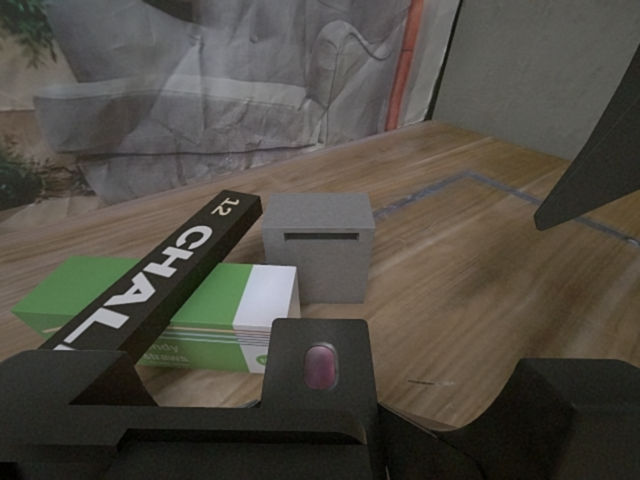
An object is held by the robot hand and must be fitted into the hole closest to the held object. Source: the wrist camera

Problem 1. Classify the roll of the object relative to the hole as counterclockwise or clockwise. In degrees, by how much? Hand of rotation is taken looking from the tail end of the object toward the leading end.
Clockwise, 1°
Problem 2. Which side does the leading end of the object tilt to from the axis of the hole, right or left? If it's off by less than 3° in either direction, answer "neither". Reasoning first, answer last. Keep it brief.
Leading end at [319, 321]
50 mm back along its center line: [318, 408]
If it were straight, that would be at [318, 406]
The difference has a component of 0.2 px right
At about 1.93 px/mm, that's 0.2 / 1.93 = 0.1 mm
Its tail end leans asin(0.1 / 50) = 0° that way
Answer: neither
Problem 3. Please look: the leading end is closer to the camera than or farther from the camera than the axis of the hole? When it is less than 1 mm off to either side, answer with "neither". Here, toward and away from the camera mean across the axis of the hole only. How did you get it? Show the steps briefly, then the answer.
Leading end at [319, 321], hole at [321, 237]
Gap along the axis ≈ 74.5 mm
Pushed straight in, it lands at [321, 246]
Its miss has a component of 8.3 px farther from the camera
Scale that way ≈ 0.89 px/mm
Offset = 8.3 / 0.89 = 9.3 mm
Answer: Farther
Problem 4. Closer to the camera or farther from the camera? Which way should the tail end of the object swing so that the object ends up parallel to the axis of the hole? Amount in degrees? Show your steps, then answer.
If it were straight, the object would be seen about 57° from end-on
It's seen about 60° from end-on
Its tail end leans 60 - 57 = 3° farther from the camera, so its leading end points closer to the camera
Answer: Closer, 3°
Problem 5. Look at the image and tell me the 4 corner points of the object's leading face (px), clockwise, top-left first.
[274, 317], [365, 318], [364, 325], [275, 324]
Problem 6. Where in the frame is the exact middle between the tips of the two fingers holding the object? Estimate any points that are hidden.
[317, 408]
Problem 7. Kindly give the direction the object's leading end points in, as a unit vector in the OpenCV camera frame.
[0.01, -0.69, 0.72]
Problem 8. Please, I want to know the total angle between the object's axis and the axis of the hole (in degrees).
3°
